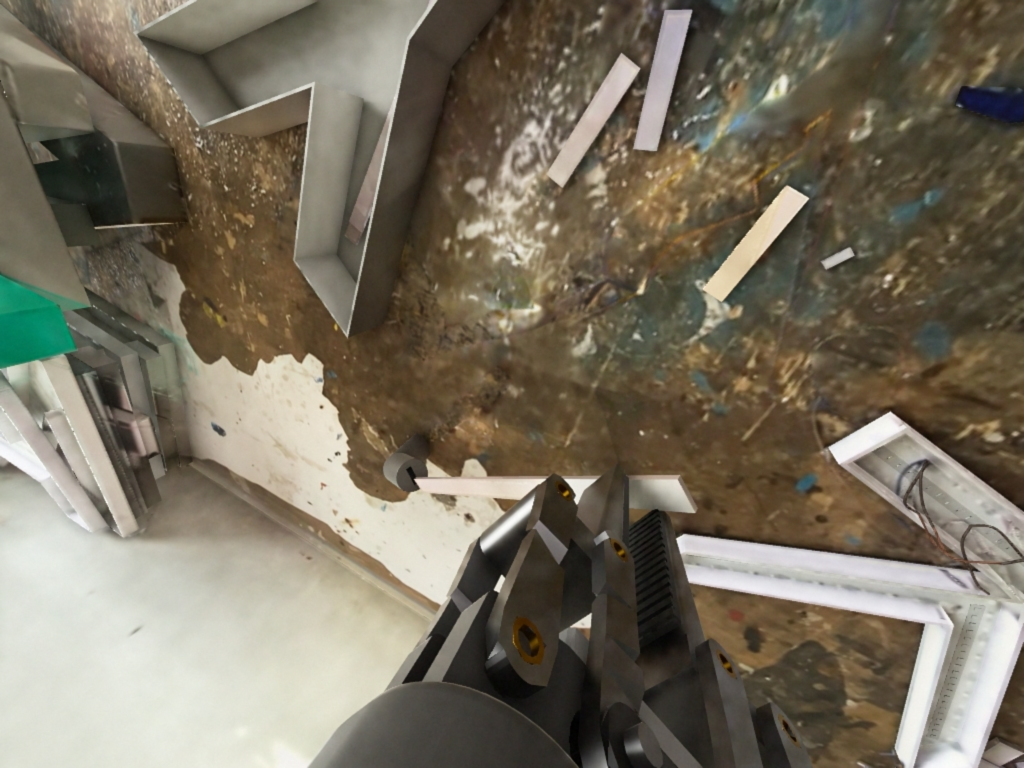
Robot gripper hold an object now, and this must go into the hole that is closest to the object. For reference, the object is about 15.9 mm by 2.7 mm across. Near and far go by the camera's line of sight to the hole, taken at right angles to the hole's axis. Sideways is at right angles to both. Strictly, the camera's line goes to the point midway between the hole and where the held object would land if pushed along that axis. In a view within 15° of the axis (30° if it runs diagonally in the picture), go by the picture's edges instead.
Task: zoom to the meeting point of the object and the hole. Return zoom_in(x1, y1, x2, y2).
zoom_in(370, 430, 470, 530)
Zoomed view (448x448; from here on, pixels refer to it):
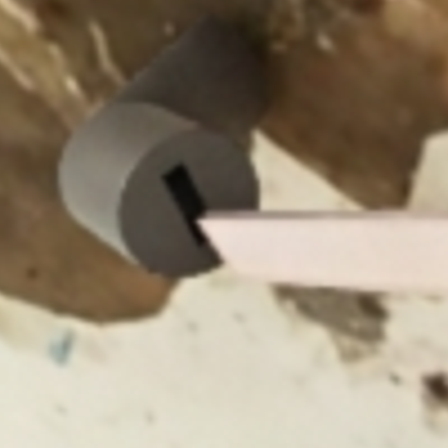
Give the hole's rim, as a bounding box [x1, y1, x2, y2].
[161, 162, 219, 246]
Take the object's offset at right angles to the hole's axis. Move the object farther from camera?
No
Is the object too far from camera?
Yes
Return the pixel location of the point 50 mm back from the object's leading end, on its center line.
(323, 249)
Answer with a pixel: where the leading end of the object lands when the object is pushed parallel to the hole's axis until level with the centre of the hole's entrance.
(196, 230)
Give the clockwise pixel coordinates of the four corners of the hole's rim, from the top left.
(161, 176), (183, 162), (219, 232), (198, 246)
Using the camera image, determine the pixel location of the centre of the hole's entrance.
(190, 204)
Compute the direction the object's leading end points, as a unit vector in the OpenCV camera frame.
[-0.58, 0.20, 0.79]
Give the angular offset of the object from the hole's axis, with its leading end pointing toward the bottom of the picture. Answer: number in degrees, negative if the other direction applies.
10
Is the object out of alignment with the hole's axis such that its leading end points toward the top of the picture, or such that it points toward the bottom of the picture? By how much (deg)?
down, 10 degrees
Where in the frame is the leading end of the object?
(222, 245)
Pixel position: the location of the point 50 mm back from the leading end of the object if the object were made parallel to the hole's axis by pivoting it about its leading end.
(312, 299)
